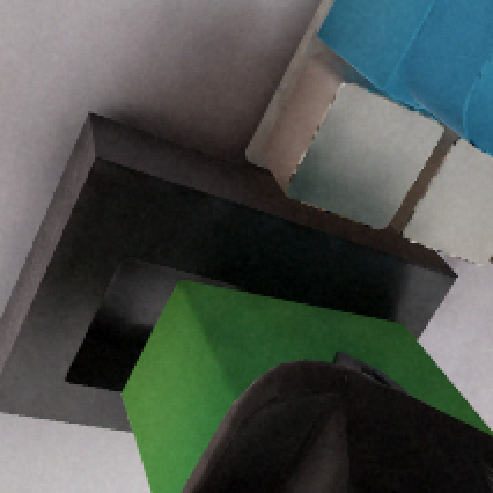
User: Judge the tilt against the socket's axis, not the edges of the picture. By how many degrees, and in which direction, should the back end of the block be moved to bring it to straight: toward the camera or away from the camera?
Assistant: 5°, toward the camera
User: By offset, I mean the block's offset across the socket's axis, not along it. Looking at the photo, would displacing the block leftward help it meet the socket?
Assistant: Yes
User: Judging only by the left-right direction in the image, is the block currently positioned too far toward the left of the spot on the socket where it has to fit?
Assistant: No
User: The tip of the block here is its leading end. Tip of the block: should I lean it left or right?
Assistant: Right.
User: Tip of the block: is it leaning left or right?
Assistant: Left.
